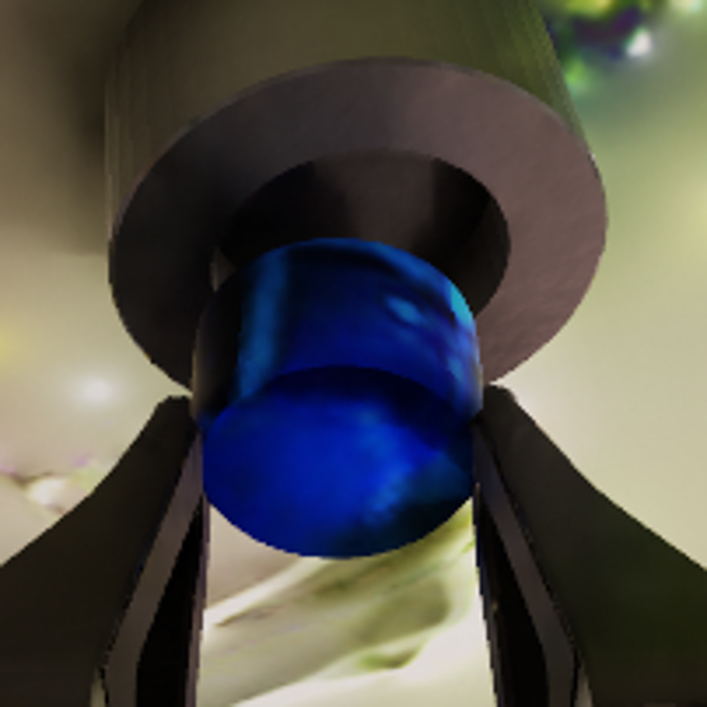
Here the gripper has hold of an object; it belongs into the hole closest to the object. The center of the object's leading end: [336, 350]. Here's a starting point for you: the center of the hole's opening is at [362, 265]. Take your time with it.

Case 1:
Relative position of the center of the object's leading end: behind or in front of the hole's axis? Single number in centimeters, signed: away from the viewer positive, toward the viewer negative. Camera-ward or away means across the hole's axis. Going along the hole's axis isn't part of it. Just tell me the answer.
0.89
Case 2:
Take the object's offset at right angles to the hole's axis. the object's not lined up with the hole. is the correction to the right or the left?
to the right
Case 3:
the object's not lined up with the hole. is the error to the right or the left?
to the left
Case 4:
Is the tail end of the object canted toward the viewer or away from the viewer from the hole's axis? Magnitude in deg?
toward, 7°
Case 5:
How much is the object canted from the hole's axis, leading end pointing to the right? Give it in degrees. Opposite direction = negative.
5
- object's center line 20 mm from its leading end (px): [338, 458]
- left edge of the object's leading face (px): [198, 365]
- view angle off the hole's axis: 45°
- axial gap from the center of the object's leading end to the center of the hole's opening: 0.57 cm
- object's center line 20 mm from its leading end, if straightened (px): [355, 469]
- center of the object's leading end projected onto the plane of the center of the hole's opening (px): [331, 319]
